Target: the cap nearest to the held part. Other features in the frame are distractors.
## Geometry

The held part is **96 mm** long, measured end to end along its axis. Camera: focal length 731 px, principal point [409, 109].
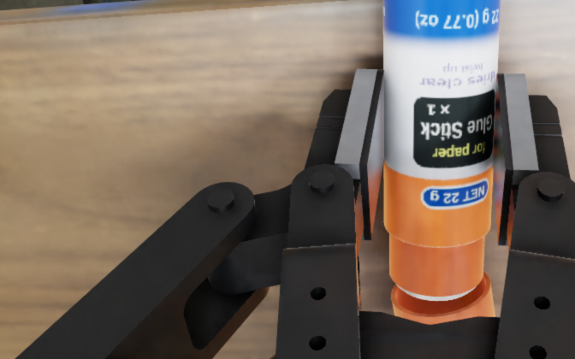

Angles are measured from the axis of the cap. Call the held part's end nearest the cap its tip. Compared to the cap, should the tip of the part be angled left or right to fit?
Right.
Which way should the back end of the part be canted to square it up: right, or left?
It should be canted left.
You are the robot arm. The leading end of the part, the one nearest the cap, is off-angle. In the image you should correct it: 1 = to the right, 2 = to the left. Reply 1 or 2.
1
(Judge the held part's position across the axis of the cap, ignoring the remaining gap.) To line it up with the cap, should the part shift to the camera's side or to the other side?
the other side
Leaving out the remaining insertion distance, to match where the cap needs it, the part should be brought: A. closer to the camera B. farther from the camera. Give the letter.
B
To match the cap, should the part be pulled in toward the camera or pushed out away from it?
Pushed out
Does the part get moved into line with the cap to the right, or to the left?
right
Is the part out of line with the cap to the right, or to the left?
left
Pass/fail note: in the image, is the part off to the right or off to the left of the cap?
Off to the left
